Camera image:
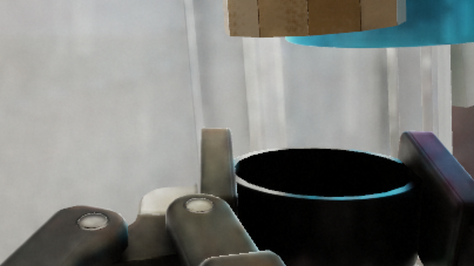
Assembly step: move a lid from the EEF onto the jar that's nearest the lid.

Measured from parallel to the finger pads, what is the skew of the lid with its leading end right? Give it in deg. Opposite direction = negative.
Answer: -1.8
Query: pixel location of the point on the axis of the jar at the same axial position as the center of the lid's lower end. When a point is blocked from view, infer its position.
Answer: (320, 172)
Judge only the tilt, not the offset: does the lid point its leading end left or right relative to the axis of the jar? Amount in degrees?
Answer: Right, 3.7°
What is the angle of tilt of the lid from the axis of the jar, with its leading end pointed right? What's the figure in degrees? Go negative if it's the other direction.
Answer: +3.7
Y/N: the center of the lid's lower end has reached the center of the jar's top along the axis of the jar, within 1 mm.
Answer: No
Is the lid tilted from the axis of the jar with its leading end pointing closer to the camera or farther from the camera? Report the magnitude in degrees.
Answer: Farther, 1.3°
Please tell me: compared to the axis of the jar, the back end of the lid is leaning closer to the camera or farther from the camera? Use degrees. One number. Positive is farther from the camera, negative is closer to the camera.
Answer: -1.3
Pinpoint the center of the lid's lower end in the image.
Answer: (321, 169)
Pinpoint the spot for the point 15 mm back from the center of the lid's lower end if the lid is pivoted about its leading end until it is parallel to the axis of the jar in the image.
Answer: (323, 231)
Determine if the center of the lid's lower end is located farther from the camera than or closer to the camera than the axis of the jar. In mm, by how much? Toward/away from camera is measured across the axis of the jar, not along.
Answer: Hard to tell from this view: probably between 2.0 mm closer and 9.0 mm farther. A closer look or another angle would help.
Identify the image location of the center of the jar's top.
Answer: (313, 27)
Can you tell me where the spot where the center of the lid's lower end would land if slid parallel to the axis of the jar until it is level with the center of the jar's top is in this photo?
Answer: (314, 26)
